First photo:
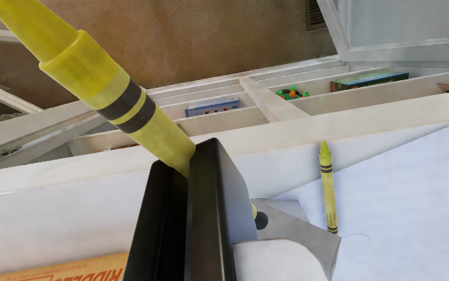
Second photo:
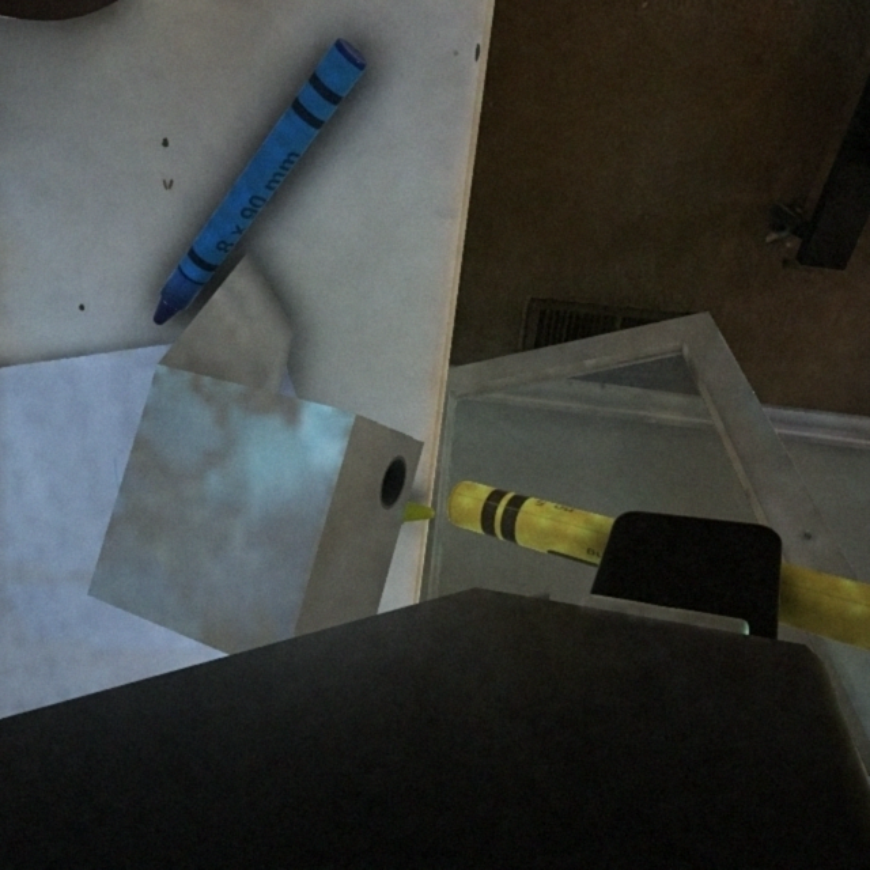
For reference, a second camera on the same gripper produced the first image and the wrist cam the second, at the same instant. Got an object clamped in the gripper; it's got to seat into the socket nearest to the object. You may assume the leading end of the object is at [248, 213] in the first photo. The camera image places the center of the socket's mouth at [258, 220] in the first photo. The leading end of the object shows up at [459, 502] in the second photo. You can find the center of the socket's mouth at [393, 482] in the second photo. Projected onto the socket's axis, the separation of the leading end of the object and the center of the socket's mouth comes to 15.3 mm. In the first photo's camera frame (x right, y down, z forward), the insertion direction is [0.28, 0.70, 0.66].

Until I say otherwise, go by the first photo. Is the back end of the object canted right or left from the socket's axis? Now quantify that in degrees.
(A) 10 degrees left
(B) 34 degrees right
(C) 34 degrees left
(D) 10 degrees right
A
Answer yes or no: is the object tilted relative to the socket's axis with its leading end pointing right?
yes
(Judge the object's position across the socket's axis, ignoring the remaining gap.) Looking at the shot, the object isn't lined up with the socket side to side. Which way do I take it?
Right
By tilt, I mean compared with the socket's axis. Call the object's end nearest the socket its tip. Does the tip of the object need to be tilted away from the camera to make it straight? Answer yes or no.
no
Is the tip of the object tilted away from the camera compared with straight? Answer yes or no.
yes
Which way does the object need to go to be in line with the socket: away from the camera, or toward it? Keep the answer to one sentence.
It needs to go away from the camera.
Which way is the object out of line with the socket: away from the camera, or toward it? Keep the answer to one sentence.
It is out of line toward the camera.
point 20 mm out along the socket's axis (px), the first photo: [250, 199]
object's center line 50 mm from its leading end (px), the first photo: [186, 158]
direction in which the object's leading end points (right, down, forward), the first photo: [0.40, 0.53, 0.75]
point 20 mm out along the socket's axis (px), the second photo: [491, 510]
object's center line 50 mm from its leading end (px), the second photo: [756, 586]
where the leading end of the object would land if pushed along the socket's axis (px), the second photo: [383, 481]
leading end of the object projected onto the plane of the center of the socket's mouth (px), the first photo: [254, 228]
